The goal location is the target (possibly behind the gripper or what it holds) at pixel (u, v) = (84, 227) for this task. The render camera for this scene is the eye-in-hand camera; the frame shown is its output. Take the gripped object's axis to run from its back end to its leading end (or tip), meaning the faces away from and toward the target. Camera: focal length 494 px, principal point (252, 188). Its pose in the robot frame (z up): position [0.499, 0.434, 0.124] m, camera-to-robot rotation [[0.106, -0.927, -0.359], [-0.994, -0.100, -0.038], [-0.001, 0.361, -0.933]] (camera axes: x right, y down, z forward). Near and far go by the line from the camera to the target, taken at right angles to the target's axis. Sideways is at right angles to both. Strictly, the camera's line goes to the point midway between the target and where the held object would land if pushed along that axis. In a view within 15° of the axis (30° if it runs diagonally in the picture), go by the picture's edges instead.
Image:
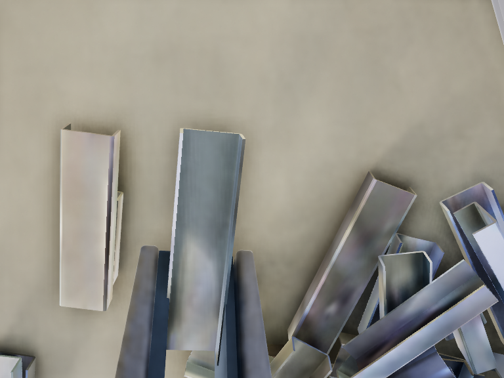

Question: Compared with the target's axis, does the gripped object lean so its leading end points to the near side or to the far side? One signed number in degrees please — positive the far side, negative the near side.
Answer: +8
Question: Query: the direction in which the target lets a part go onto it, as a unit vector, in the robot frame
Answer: [0.00, 0.00, -1.00]
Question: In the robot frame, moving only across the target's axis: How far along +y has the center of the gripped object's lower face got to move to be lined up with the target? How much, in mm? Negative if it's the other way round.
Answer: +30.1
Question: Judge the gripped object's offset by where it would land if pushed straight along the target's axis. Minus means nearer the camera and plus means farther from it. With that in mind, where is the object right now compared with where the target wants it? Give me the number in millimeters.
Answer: -16.7 mm
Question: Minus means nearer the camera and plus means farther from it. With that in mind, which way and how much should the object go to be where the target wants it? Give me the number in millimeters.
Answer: +16.7 mm
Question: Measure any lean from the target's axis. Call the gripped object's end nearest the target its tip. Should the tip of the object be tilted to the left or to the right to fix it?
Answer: The tip should be tilted to the right.
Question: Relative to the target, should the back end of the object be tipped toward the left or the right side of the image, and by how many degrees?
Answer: Toward the left side, 5 degrees
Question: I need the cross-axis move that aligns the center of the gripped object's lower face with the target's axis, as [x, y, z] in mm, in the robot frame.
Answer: [-6.3, 30.1, 0.0]
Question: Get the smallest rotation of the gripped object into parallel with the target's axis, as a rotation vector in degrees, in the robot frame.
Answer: [-7, -6, 0]
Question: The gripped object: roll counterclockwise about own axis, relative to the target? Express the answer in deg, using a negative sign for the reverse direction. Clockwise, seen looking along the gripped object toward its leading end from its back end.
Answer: +1
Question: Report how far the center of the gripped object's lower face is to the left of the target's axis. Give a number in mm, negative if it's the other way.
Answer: -25.8
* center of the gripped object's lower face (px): (200, 246)
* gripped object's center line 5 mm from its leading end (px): (201, 255)
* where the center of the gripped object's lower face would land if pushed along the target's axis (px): (206, 215)
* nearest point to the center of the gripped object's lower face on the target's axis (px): (60, 259)
